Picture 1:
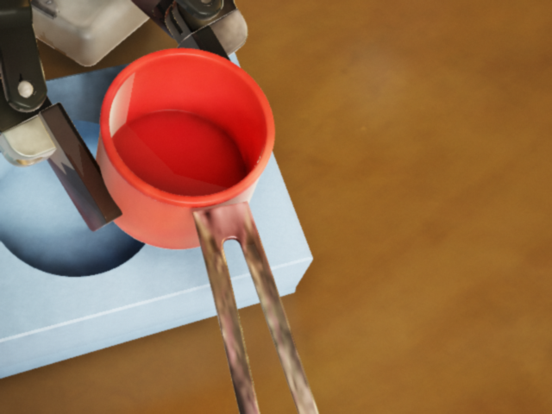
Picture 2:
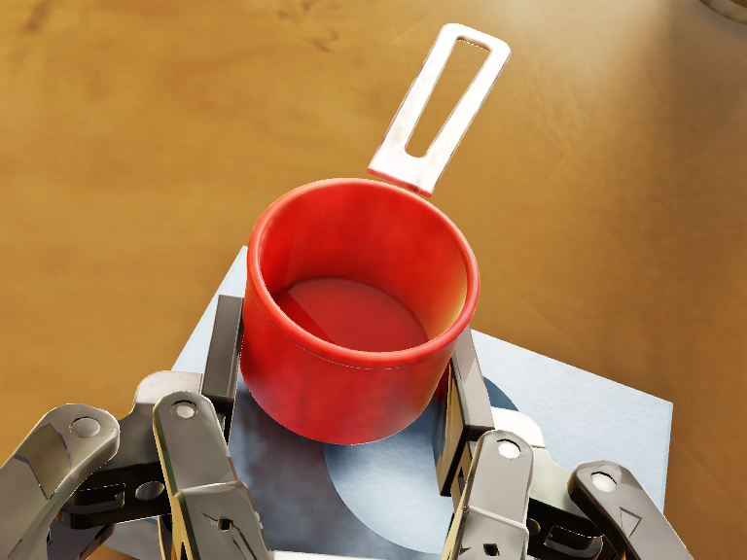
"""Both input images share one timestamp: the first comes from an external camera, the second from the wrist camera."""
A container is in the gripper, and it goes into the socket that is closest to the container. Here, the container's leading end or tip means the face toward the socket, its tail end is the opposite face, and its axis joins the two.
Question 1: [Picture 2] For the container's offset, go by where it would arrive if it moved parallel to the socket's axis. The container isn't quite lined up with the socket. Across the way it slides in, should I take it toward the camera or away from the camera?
toward
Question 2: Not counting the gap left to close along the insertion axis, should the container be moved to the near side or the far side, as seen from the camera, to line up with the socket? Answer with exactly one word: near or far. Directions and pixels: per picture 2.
near
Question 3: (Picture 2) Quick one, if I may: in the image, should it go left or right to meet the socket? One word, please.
right
